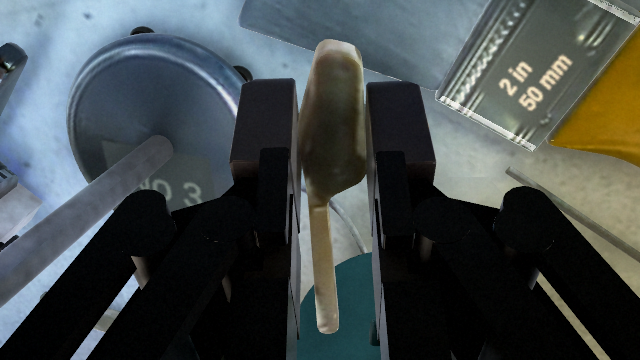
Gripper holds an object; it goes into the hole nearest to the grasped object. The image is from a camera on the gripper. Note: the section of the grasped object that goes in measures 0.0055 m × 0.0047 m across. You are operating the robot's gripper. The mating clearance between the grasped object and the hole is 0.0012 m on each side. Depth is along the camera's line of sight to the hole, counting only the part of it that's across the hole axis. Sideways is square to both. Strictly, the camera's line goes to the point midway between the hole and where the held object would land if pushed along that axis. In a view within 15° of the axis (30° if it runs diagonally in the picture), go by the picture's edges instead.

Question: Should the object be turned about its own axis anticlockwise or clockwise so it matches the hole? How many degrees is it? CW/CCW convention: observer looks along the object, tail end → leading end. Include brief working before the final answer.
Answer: Across its leading end, its midline runs from [318, 325] to [338, 324]
Matched to the hole, that would run from [318, 324] to [338, 326]
So it's rolled about 9° anticlockwise
Final answer: 9 deg clockwise
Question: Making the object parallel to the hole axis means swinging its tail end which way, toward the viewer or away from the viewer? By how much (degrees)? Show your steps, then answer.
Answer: Leading end at [328, 325]
50 mm back along its center line: [314, 136]
If it were straight, that would be at [258, 192]
The difference has a component of 37.6 px away from the viewer
At about 4.55 px/mm, that's 37.6 / 4.55 = 8.3 mm
Its tail end leans asin(8.3 / 50) = 10° that way, so its leading end points toward the viewer
Final answer: 10 deg toward
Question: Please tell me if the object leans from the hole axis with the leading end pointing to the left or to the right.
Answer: Left
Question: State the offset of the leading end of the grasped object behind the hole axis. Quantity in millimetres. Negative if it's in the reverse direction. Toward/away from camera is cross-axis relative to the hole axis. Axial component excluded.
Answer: -7.0
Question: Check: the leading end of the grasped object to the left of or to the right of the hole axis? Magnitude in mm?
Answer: 11.2 mm left
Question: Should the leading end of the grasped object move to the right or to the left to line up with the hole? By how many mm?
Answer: 11.2 mm right
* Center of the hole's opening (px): [382, 332]
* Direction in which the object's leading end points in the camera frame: [0.06, 0.79, 0.62]
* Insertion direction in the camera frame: [0.23, 0.60, 0.77]
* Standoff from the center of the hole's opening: 30.2 mm
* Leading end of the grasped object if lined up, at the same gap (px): [362, 278]
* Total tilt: 17 deg
